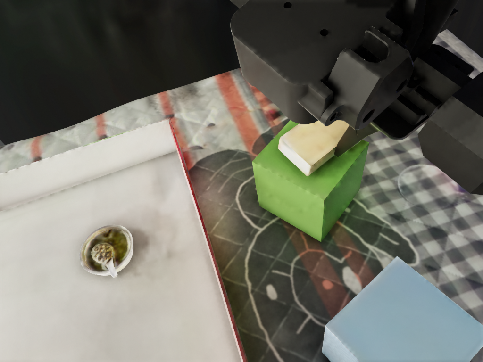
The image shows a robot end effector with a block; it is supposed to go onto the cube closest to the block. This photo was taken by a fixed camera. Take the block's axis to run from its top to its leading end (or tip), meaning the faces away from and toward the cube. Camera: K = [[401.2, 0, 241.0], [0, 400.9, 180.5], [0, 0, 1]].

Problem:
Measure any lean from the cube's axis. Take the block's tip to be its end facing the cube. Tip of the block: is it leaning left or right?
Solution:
Left.
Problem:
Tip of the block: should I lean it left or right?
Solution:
Right.
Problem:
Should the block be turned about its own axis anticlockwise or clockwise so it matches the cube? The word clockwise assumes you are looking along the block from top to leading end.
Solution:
anticlockwise
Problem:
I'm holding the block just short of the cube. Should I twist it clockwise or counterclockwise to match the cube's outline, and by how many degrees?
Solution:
Counterclockwise, 11 degrees.
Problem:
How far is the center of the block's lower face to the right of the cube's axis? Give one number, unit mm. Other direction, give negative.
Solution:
8.4
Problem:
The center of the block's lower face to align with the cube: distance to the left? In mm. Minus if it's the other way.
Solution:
8.4
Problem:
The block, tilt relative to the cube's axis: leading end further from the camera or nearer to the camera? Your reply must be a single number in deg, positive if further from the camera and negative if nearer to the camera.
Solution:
6
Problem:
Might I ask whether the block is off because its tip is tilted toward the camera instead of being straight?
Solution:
No
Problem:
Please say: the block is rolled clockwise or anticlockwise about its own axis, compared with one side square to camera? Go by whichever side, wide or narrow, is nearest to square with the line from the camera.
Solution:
clockwise
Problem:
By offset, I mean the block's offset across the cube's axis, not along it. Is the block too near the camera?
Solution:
No
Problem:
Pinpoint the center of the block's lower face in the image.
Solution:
[322, 139]
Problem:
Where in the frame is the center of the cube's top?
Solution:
[310, 151]
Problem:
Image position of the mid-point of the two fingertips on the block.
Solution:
[325, 139]
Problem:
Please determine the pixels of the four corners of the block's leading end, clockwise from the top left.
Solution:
[277, 148], [336, 105], [366, 130], [307, 177]
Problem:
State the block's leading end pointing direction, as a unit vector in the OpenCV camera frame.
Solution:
[-0.03, 0.49, 0.87]
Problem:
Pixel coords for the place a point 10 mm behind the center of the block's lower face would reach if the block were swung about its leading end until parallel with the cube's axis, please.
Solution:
[323, 129]
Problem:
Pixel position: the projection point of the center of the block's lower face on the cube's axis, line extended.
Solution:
[310, 146]
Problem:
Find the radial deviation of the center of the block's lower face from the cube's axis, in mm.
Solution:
10.7 mm
